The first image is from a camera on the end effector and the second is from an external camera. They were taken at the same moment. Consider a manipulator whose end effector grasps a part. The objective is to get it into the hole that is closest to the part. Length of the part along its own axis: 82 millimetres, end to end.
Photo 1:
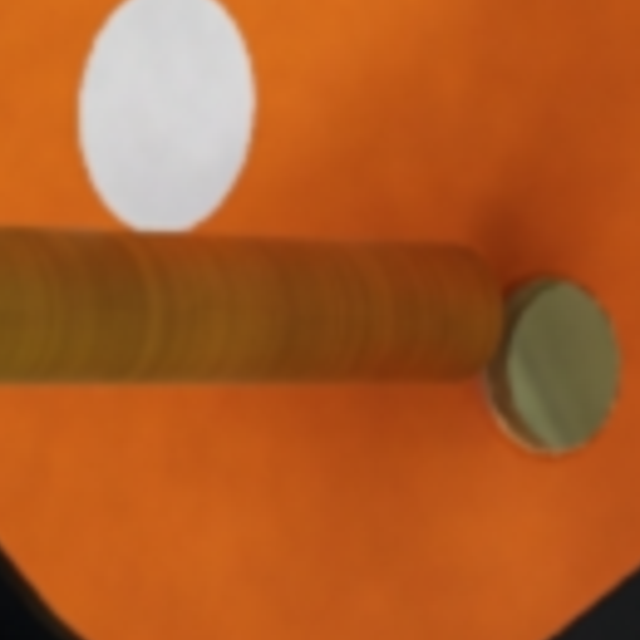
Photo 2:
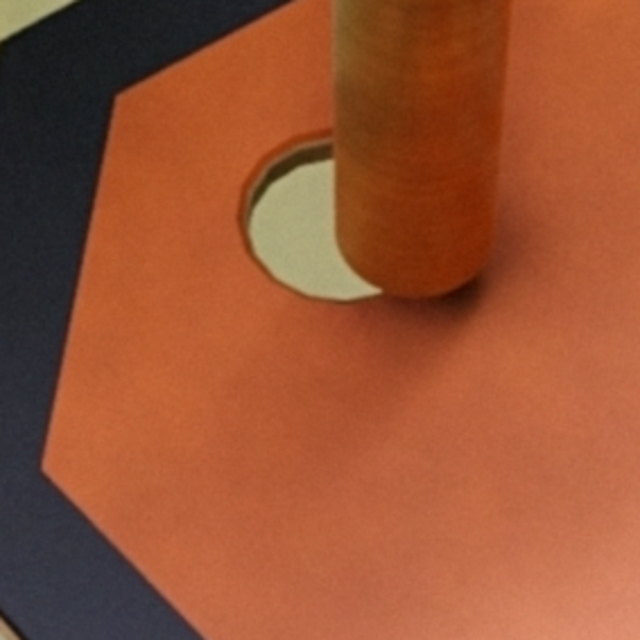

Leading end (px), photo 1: (465, 313)
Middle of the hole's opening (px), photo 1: (545, 367)
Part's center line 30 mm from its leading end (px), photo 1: (74, 306)
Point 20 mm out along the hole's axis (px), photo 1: (295, 365)
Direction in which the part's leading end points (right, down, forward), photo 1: [0.77, 0.04, 0.64]
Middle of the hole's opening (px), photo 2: (340, 213)
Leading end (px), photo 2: (413, 243)
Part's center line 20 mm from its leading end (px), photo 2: (421, 25)
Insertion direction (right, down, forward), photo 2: [0.14, 0.53, 0.83]
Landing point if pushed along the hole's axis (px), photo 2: (412, 265)
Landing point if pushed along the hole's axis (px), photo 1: (493, 314)

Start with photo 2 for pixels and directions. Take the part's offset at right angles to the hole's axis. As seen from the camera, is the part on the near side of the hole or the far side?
near
